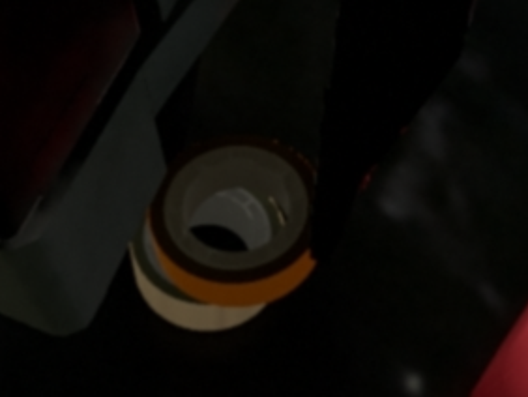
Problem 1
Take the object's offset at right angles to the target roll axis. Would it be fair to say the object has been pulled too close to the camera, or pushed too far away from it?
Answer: pulled

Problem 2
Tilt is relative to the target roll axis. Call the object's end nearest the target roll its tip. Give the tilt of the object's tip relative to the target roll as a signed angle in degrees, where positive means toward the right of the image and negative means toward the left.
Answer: +5°

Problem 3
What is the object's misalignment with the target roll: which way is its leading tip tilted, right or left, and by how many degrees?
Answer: Right, 5 degrees

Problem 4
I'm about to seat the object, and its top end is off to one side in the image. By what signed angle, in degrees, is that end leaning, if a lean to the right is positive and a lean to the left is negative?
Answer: -5°

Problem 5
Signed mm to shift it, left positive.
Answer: 8 mm
